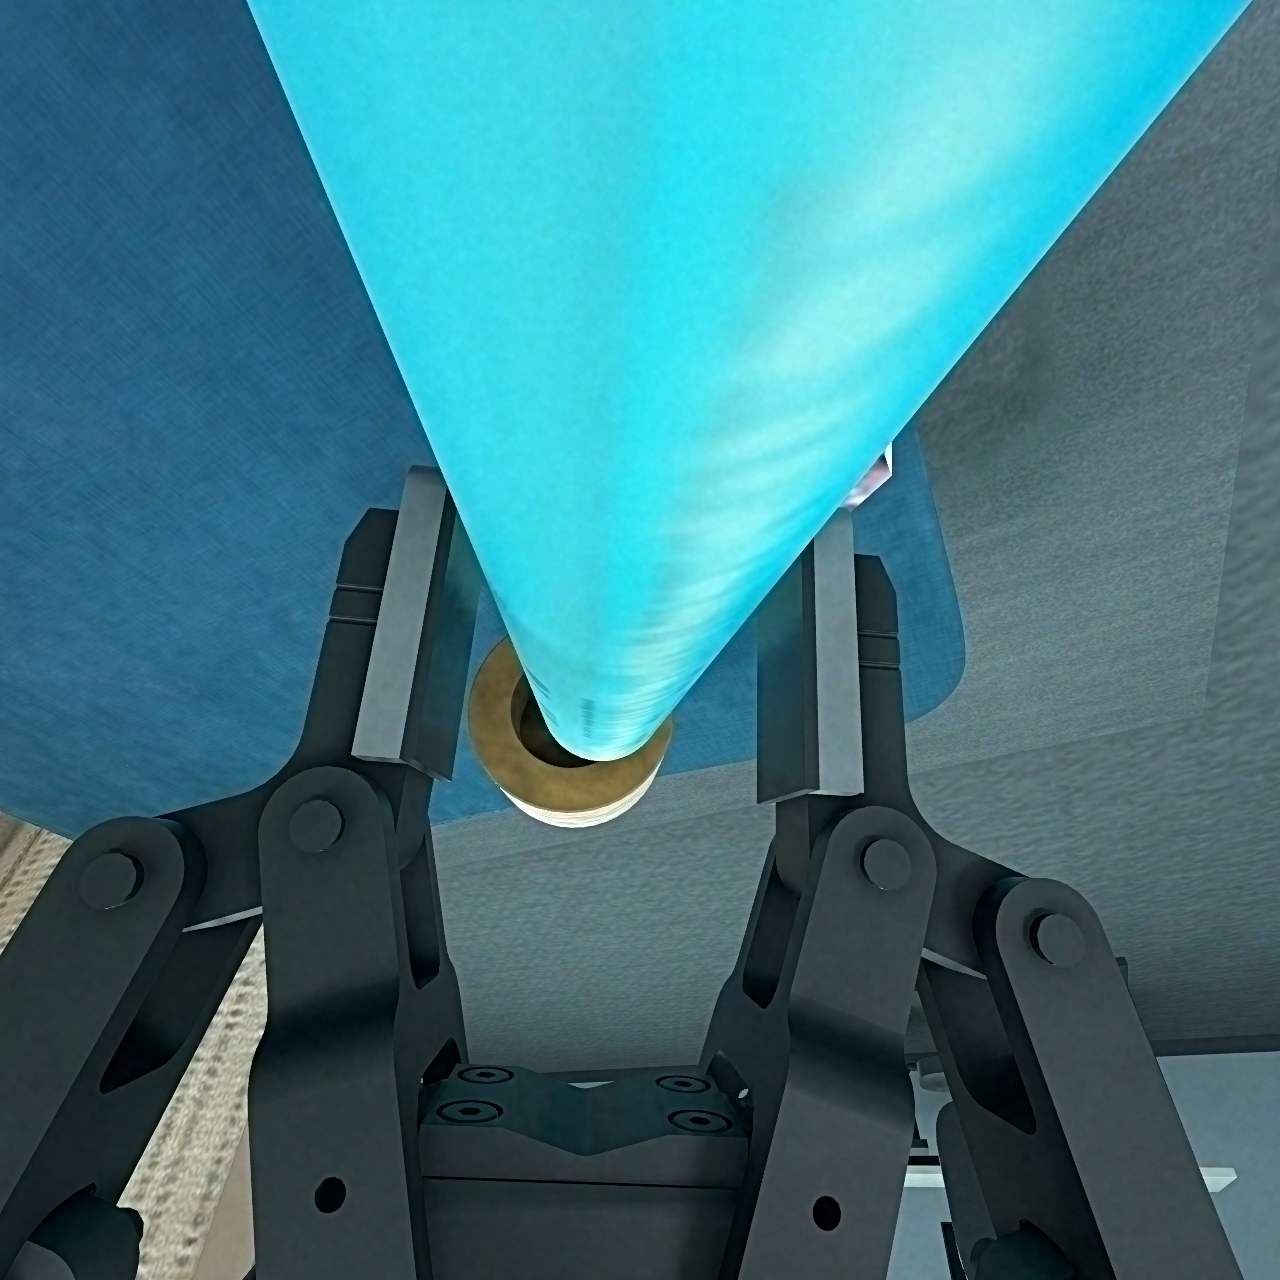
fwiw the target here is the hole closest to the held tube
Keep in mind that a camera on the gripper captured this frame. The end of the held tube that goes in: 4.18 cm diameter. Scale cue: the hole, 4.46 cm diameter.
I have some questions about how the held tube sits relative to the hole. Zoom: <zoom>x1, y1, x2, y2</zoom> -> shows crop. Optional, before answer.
<zoom>420, 420, 950, 950</zoom>
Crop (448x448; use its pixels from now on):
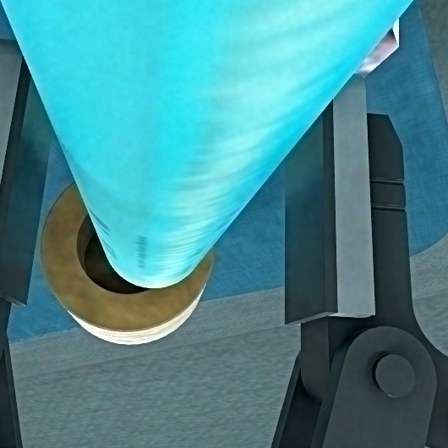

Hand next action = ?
Tilt the held tube's tail end 6° away from the camera, pivoting on its leading end. Shift the held tube 10.9 mm left and 2.0 mm away from the camera. Then guide it straight in.

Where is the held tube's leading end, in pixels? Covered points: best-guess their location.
[154, 237]

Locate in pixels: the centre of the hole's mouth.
[128, 242]

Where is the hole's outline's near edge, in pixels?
[131, 293]

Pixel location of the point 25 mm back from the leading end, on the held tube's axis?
[155, 227]

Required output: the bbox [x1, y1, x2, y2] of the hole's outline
[76, 194, 179, 294]

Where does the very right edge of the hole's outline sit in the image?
[179, 238]

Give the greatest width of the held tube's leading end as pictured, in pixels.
100

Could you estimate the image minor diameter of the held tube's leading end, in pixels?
98

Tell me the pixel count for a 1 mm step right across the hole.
2.3

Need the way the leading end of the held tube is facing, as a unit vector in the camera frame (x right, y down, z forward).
[-0.08, 0.25, 0.97]

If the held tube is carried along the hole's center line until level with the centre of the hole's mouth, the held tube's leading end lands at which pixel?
[153, 244]

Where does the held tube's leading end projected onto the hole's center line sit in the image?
[127, 235]

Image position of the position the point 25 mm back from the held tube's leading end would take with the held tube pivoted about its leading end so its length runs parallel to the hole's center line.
[154, 220]

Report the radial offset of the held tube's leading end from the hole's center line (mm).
11.1
